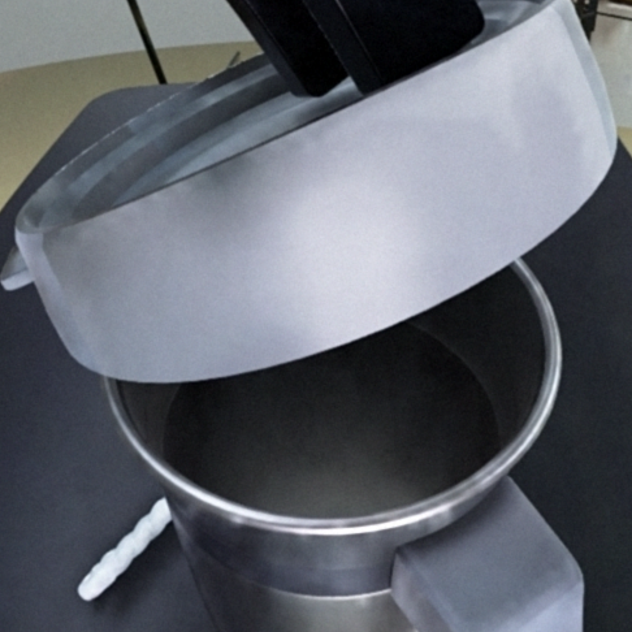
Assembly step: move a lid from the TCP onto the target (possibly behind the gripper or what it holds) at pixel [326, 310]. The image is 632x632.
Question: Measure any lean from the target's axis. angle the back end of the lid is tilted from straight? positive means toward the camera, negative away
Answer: -13°
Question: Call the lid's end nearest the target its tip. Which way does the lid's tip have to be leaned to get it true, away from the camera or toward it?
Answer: Away
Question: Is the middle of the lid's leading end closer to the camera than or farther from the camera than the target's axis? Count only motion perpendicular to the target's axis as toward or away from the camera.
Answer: Farther
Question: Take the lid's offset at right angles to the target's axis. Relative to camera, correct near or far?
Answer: Near
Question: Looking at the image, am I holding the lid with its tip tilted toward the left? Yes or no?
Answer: No
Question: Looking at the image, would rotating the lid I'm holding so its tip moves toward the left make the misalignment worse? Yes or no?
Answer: No
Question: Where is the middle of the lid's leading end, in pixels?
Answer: (318, 186)
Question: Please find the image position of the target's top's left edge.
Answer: (98, 319)
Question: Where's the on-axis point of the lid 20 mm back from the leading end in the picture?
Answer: (267, 74)
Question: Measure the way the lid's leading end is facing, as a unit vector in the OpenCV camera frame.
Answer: [0.39, 0.75, 0.53]
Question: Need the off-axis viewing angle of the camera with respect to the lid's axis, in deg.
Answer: 71 degrees
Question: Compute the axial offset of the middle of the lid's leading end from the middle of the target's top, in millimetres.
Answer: 20.6 mm
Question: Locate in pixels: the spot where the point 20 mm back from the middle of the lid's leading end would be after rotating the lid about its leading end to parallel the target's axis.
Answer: (313, 71)
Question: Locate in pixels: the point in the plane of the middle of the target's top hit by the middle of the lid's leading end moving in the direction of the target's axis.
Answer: (322, 280)
